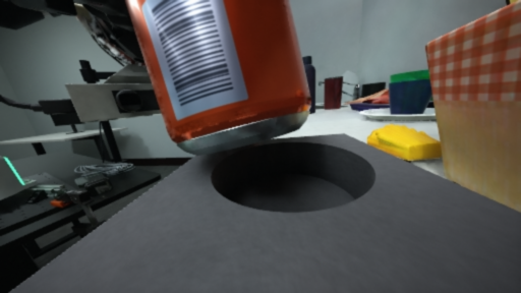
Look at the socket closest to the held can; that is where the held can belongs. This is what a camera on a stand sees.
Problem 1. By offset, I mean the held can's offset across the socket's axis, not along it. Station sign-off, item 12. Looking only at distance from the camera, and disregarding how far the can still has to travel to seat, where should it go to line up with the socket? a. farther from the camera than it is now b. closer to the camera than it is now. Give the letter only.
b
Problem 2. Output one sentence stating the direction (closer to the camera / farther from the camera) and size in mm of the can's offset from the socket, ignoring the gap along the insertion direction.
The can is 7.7 mm farther from the camera.
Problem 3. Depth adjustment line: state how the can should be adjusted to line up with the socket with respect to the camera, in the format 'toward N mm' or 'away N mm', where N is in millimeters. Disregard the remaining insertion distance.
toward 7.7 mm
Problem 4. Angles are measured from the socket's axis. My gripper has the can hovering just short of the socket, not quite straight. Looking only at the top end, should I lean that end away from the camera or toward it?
Toward the camera.
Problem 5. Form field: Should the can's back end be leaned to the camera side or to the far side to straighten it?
The back end should be leaned 9.8° to the camera side.
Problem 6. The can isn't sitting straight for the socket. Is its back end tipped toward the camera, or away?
Away
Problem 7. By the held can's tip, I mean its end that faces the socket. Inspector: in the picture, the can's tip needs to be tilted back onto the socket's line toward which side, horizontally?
Left
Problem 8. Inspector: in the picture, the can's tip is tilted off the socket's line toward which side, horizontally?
Right
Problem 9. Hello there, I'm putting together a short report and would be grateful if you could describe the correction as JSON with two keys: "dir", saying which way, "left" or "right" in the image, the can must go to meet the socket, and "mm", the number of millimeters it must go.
{"dir": "right", "mm": 17.0}
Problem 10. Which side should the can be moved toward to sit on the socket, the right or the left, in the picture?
right
